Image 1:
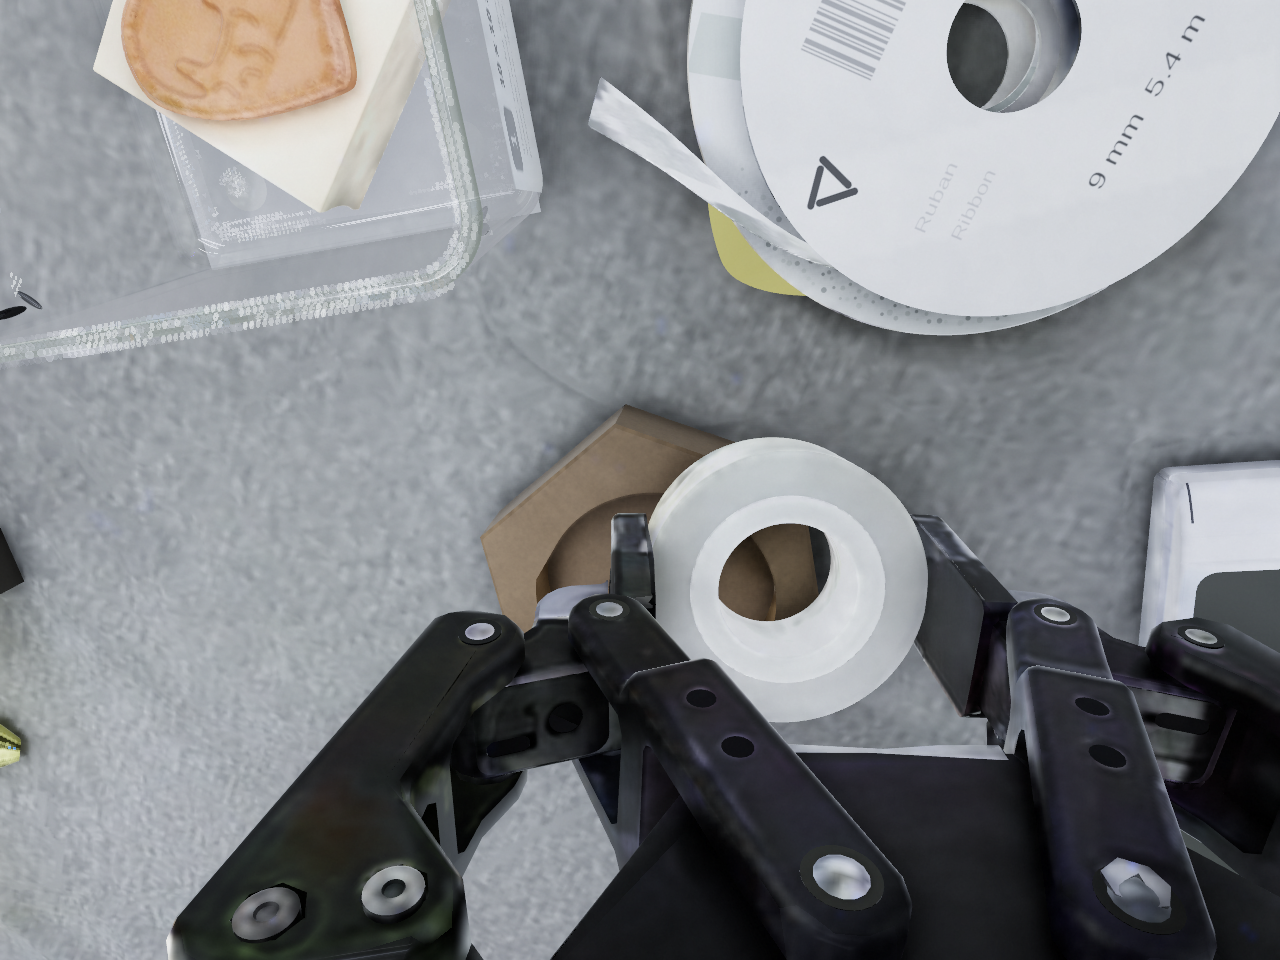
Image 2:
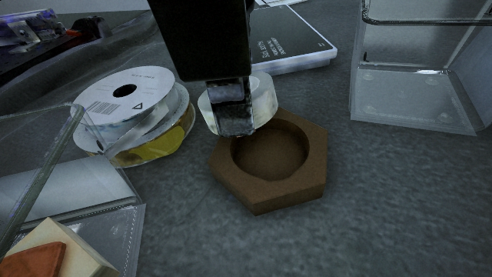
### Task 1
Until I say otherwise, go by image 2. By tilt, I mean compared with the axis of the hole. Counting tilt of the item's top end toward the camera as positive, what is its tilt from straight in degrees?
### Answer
-9°
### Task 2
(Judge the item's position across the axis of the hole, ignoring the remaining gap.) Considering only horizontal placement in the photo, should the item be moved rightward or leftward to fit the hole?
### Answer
It should be moved rightward.
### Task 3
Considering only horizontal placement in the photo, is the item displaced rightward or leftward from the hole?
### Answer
It's displaced leftward.
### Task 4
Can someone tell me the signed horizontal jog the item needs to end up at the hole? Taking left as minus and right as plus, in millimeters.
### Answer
+15.9 mm
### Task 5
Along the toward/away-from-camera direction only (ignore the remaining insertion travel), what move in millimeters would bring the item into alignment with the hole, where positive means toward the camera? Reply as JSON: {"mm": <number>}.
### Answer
{"mm": 24.5}
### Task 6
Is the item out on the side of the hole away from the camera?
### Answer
Yes
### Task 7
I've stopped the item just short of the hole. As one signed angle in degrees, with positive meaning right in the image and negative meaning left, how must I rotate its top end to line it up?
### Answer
10°
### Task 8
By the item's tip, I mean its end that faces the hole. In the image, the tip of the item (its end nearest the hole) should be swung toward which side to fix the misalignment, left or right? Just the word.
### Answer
left
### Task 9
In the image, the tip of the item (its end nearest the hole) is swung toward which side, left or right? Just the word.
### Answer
right
